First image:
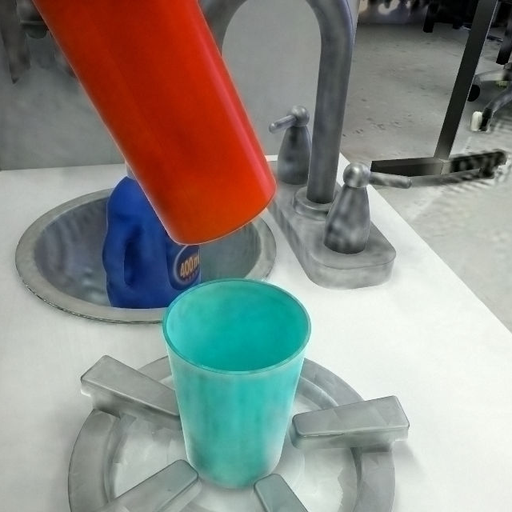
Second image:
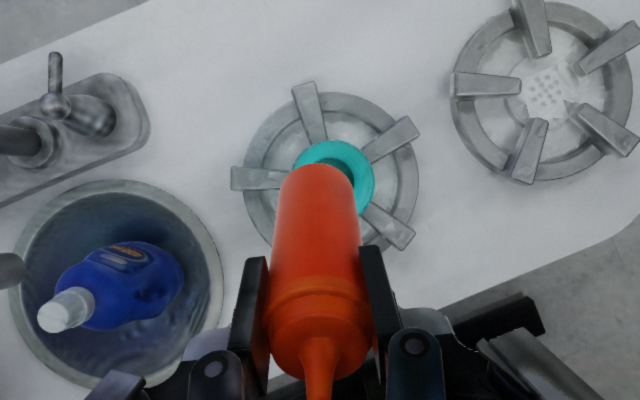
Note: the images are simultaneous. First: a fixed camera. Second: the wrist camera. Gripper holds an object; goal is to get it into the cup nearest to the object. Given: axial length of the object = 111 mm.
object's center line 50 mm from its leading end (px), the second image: (318, 260)
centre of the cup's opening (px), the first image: (237, 321)
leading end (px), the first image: (223, 210)
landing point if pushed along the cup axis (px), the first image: (222, 302)
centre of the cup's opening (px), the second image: (332, 182)
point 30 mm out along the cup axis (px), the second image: (334, 182)
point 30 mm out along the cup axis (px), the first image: (240, 243)
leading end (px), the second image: (316, 195)

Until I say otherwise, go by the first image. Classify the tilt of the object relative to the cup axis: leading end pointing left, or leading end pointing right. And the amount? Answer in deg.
right, 27 degrees

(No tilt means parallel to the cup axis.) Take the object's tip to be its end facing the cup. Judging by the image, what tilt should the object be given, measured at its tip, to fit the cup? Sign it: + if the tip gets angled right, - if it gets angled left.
-27°

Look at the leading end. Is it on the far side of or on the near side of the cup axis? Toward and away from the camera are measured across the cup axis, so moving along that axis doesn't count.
far side
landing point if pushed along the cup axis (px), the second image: (316, 194)

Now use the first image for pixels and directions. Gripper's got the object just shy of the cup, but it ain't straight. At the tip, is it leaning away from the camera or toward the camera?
Toward

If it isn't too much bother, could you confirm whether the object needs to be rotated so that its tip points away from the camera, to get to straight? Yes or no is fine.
Yes
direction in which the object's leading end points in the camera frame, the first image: [0.39, 0.72, 0.57]
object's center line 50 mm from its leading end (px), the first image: (132, 41)
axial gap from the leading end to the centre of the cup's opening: 0.0352 m
